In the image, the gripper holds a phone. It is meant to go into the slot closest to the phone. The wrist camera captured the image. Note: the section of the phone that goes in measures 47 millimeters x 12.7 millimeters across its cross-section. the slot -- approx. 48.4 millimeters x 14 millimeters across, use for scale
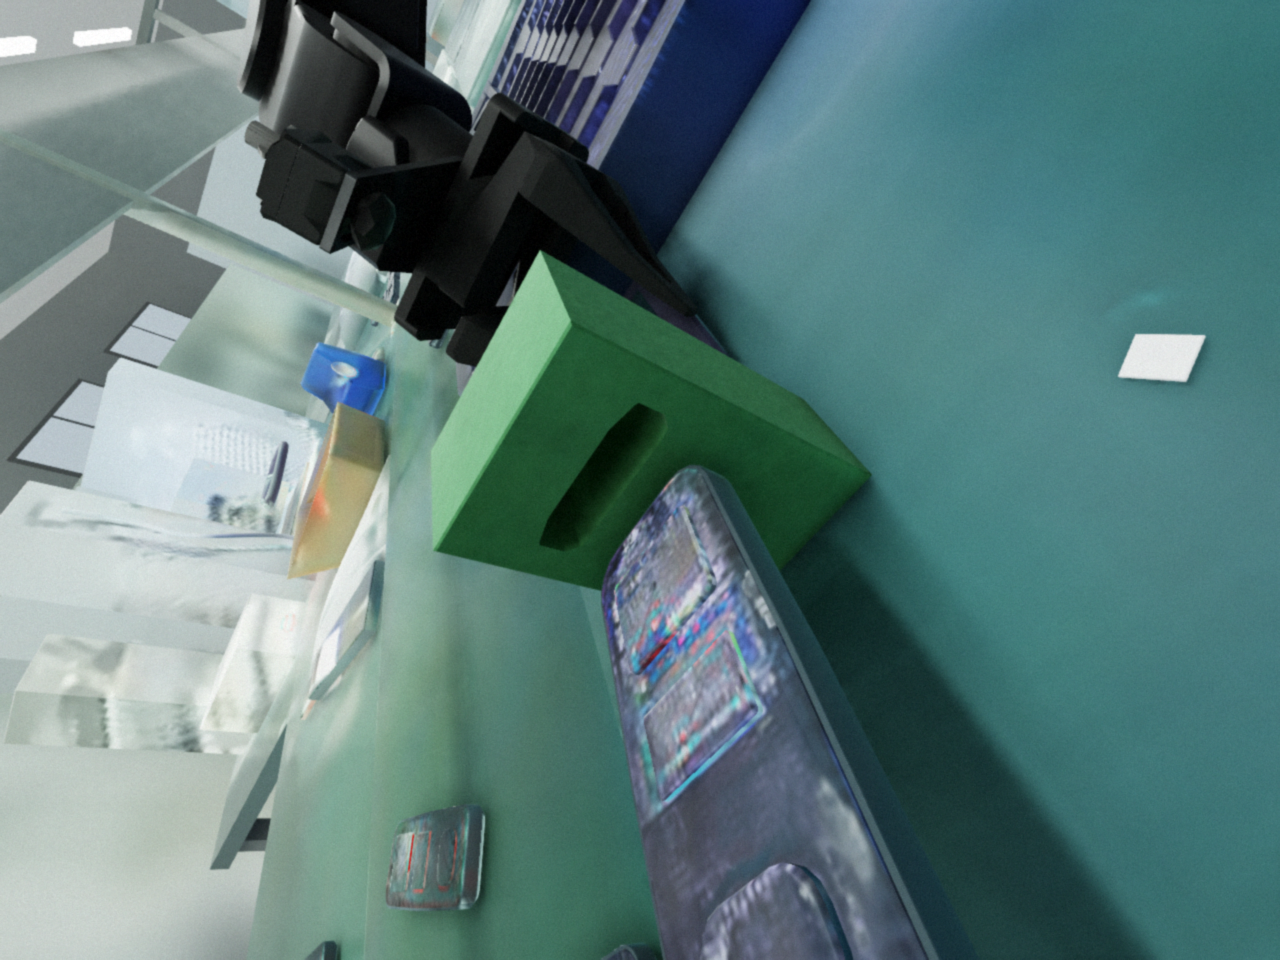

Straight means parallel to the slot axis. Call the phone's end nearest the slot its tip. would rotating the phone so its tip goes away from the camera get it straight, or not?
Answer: no
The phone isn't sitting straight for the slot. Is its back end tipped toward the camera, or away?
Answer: Toward
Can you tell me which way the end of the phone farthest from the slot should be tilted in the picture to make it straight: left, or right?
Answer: Right
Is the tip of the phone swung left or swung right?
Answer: It's swung right.
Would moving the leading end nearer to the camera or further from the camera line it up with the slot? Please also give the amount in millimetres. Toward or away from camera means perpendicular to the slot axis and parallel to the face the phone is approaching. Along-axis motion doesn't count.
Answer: nearer, 12 mm
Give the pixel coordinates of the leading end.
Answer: (654, 520)
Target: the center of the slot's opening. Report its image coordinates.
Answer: (600, 483)
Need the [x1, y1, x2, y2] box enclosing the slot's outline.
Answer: [540, 404, 666, 551]
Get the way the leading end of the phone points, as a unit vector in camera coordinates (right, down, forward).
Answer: [-0.18, -0.58, 0.79]
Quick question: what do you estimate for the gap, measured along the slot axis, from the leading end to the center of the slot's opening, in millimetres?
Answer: 8 mm
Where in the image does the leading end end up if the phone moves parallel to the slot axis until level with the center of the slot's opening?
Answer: (646, 501)
